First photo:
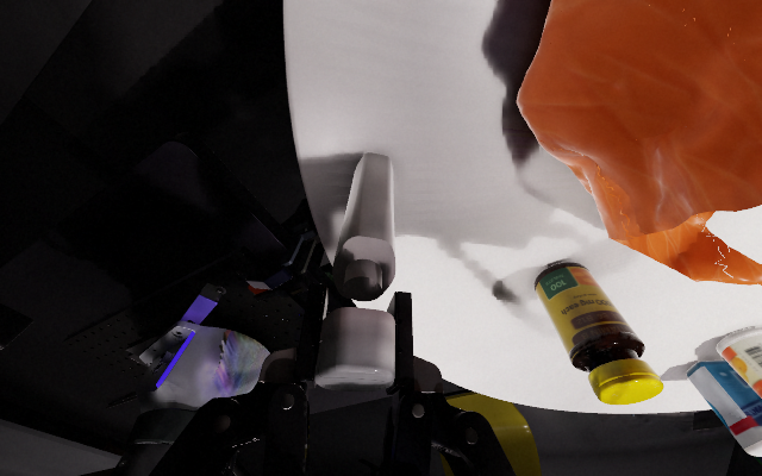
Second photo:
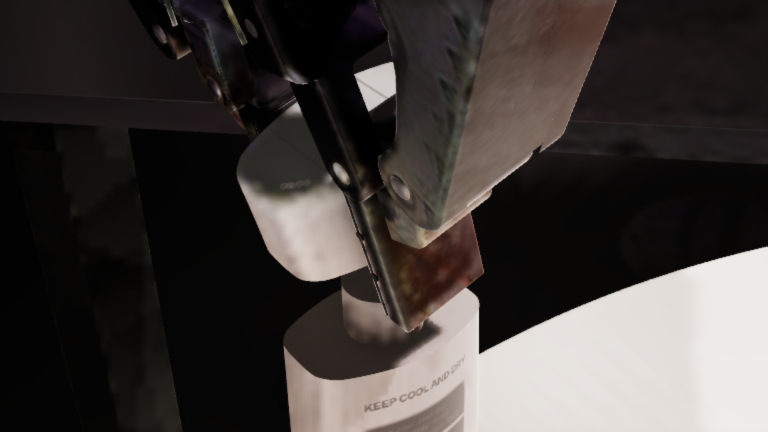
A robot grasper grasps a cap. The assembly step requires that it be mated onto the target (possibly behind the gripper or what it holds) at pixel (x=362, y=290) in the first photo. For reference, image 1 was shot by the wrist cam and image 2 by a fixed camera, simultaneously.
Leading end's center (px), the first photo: x=358, y=327
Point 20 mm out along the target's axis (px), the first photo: x=359, y=327
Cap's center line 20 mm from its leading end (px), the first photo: x=354, y=380
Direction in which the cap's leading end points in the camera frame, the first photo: [0.03, -0.81, 0.58]
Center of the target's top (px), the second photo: x=382, y=277
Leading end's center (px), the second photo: x=371, y=204
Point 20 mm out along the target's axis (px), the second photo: x=379, y=198
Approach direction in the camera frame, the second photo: [0.03, 0.85, 0.52]
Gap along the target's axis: 19.0 mm
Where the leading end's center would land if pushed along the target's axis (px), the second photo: x=374, y=280
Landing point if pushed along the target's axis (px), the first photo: x=361, y=292
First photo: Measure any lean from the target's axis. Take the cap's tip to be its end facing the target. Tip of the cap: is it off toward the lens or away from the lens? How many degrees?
Toward the lens, 15.3°
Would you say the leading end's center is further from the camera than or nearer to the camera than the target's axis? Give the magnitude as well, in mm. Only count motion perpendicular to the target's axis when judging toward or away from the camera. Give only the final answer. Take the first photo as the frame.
Further, 1.8 mm
